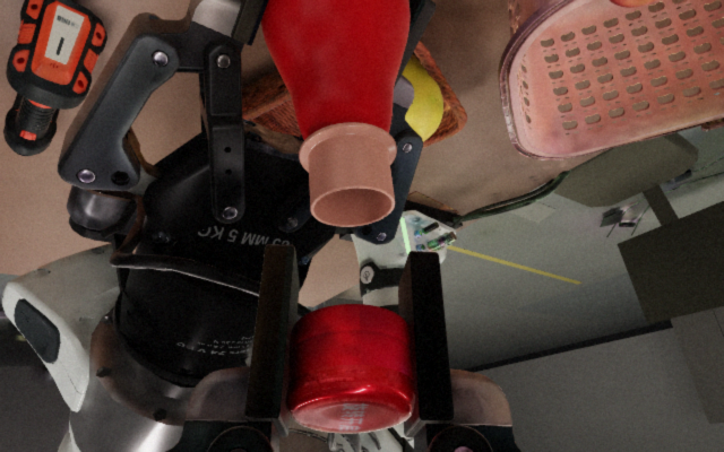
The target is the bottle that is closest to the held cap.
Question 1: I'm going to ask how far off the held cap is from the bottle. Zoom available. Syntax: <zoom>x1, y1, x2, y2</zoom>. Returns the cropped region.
<zoom>160, 2, 610, 452</zoom>
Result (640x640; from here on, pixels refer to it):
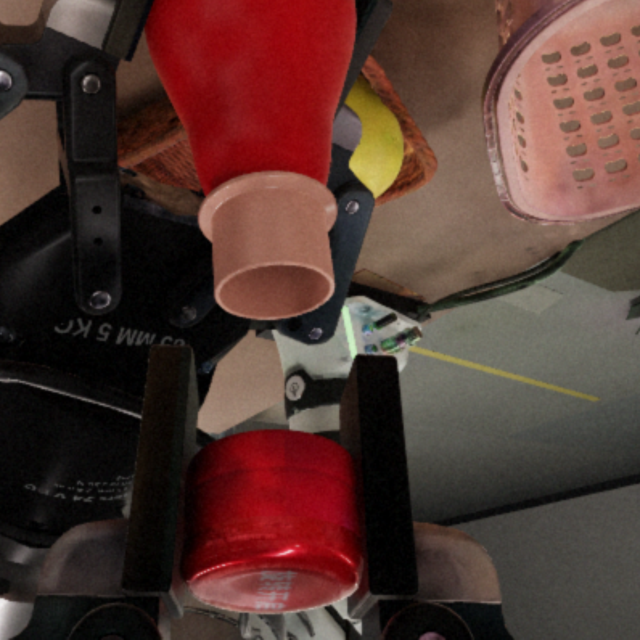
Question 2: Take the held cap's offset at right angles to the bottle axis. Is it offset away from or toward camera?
Toward
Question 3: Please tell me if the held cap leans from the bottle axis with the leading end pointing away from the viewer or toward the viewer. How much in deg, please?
Away, 14.2 deg
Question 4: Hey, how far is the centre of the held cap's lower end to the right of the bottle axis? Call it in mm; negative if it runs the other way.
-2.8
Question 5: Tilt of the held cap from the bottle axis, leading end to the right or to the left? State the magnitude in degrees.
Right, 2.5 deg
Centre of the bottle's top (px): (275, 294)
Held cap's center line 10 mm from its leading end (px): (272, 530)
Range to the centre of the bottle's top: 12.8 cm
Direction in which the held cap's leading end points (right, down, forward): [-0.03, -0.77, 0.64]
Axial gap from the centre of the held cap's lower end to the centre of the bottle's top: 35.4 mm
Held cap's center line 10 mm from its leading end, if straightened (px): (276, 534)
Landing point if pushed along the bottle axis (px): (260, 284)
